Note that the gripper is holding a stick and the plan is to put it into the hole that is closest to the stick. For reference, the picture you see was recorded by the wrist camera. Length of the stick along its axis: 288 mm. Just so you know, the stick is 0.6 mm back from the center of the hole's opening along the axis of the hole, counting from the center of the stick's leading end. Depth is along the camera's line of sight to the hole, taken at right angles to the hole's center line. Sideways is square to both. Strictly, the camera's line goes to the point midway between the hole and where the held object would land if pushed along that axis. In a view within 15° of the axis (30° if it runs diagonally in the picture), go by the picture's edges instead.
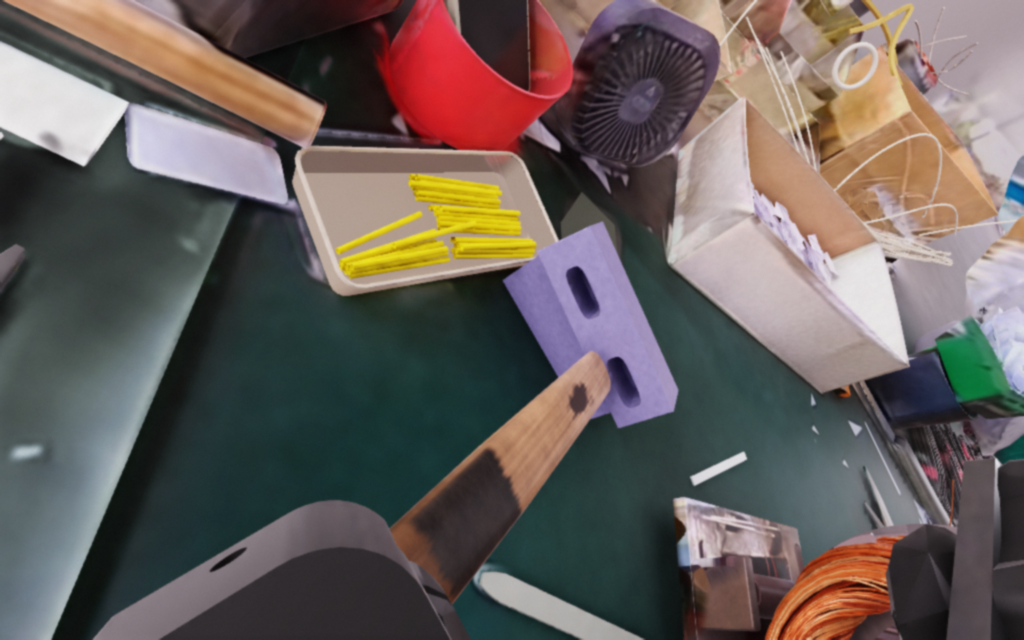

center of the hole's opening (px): [623, 382]
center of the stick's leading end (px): [603, 366]
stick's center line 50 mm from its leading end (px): [564, 409]
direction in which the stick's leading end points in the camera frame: [0.47, -0.30, 0.83]
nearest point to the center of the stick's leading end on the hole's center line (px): [623, 383]
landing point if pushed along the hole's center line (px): [604, 366]
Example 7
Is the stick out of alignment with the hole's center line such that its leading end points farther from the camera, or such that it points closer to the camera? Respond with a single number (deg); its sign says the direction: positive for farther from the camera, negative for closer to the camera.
-8
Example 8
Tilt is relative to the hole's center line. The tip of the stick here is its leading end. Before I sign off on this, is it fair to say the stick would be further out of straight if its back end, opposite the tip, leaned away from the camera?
Yes
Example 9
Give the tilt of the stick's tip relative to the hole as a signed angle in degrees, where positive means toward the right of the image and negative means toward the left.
+5°
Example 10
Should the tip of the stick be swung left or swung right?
It should be swung left.
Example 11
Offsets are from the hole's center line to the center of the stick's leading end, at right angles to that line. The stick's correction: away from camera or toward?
Away from the camera.
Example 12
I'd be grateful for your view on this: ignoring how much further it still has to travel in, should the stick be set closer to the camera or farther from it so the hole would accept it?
farther
